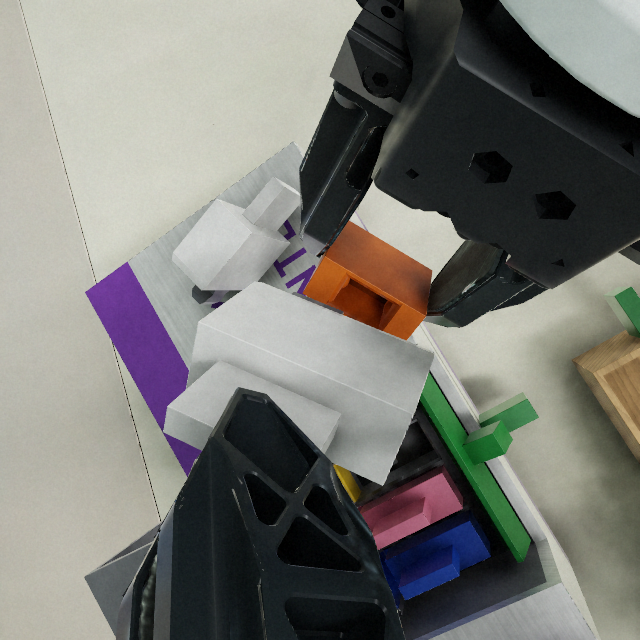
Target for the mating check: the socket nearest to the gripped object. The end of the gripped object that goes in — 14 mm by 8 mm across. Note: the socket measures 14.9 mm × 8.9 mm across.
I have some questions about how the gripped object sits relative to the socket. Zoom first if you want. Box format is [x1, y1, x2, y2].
[200, 190, 530, 520]
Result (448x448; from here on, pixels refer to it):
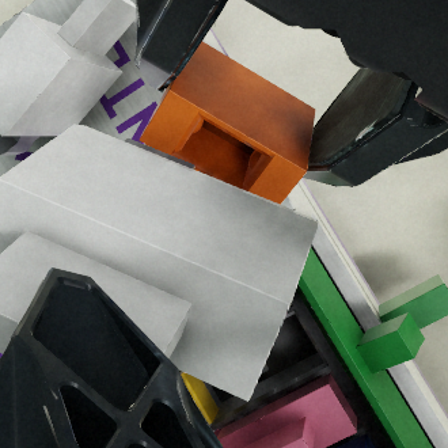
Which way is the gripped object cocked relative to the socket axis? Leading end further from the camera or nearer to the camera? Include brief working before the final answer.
Leading end at (160, 164)
50 mm back along its center line: (35, 297)
If it were straight, that would be at (76, 355)
The difference has a component of 33.5 px nearer to the camera
At about 5.05 px/mm, that's 33.5 / 5.05 = 6.6 mm
Its back end leans asin(6.6 / 50) = 8° that way, so its leading end points further from the camera
Final answer: further
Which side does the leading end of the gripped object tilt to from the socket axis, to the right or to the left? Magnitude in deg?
right, 9 degrees
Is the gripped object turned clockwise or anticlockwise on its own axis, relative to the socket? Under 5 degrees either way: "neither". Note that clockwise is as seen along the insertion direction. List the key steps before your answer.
Across its leading end, its midline runs from (131, 151) to (190, 176)
Matched to the socket, that would run from (134, 145) to (187, 182)
So it's rolled about 14° anticlockwise
Final answer: anticlockwise
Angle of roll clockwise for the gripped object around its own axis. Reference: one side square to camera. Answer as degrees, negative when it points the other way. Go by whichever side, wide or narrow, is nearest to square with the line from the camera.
-24
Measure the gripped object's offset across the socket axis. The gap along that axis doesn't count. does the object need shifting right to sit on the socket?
yes
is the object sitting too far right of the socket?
no
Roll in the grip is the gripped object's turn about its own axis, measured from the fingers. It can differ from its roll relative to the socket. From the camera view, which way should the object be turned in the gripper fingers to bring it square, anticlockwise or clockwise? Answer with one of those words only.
clockwise
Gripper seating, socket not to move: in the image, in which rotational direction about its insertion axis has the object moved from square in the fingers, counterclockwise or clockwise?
Counterclockwise
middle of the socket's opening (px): (221, 154)
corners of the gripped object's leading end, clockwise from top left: (135, 137), (195, 161), (186, 190), (127, 166)
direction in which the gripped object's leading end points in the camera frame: [0.33, -0.37, 0.87]
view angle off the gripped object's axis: 29 degrees
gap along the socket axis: 11.2 mm
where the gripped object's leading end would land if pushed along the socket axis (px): (173, 135)
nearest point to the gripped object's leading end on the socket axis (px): (211, 184)
